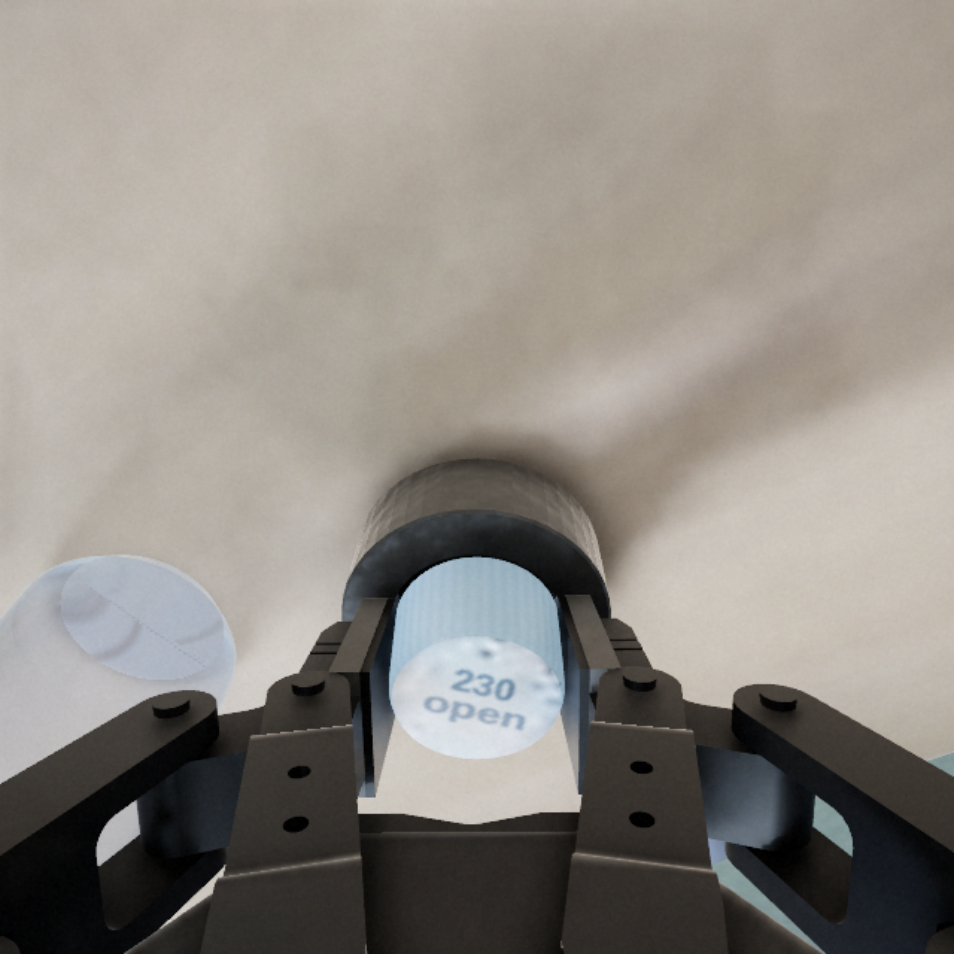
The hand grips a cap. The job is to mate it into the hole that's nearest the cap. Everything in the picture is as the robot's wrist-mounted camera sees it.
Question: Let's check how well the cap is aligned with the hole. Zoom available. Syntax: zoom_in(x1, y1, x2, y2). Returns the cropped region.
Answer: zoom_in(330, 420, 670, 760)
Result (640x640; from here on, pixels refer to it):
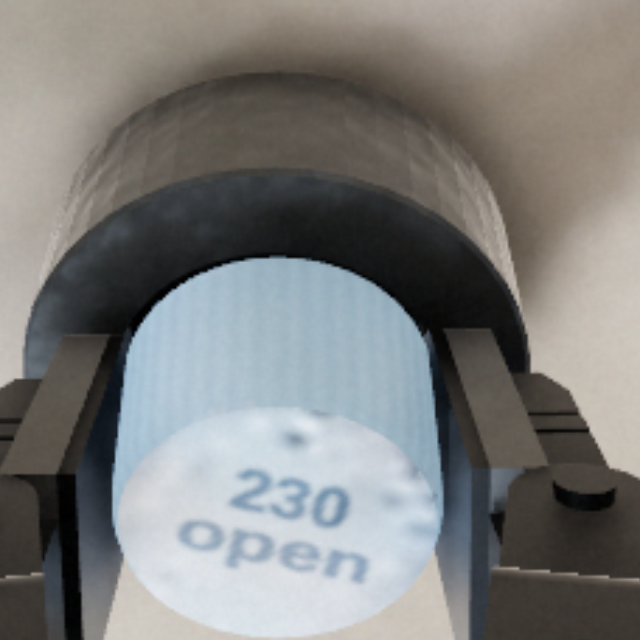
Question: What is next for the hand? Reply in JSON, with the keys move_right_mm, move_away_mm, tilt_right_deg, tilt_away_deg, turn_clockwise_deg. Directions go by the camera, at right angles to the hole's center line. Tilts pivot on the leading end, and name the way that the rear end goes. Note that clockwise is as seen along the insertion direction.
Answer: {"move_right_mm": -0.2, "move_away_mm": 2.2, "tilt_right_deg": -1, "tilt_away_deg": 0, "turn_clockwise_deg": 0}
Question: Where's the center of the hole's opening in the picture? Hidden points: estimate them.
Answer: [276, 385]
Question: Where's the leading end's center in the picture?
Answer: [278, 377]
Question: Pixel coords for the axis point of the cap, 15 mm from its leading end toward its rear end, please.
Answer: [277, 475]
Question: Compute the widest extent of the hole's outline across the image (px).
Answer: 324
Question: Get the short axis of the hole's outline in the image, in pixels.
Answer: 250
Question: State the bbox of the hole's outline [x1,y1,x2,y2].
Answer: [114, 253, 438, 504]
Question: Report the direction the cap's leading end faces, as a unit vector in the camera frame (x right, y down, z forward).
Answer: [0.00, -0.50, 0.87]
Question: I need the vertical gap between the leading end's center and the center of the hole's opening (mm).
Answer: 1
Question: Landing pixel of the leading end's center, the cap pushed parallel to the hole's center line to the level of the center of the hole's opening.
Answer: [278, 370]
